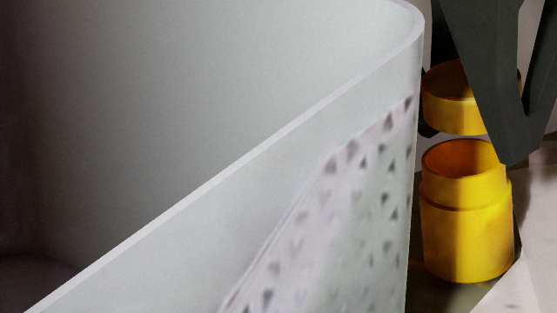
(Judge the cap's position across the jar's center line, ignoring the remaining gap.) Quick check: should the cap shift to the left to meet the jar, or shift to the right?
It should shift to the left.

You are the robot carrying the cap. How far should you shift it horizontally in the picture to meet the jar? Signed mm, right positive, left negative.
-3.8 mm
